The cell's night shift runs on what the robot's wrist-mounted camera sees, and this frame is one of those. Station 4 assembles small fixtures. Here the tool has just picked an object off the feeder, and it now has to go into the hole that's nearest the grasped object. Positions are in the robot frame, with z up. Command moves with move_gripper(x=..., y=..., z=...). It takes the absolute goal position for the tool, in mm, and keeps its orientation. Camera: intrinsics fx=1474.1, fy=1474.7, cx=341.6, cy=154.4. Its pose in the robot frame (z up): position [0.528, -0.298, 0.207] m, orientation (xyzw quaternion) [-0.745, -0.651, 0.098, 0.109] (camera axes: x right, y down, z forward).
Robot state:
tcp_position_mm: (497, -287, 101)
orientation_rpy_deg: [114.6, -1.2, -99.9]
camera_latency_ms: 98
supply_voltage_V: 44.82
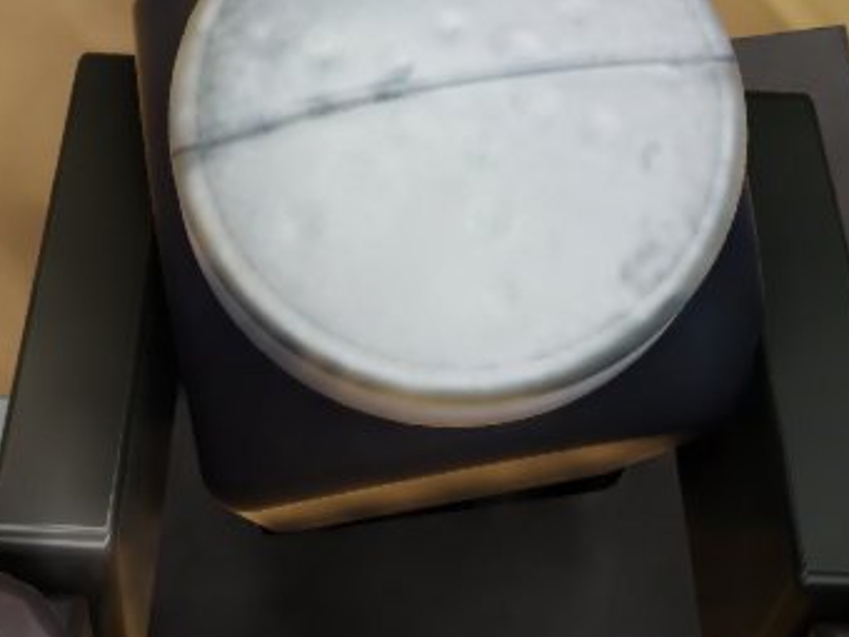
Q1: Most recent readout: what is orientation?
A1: [114.6, -1.2, -99.9]

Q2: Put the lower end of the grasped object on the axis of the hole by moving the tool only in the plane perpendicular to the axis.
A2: move_gripper(x=496, y=-286, z=101)

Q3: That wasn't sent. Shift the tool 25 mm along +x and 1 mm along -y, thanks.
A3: move_gripper(x=522, y=-288, z=101)
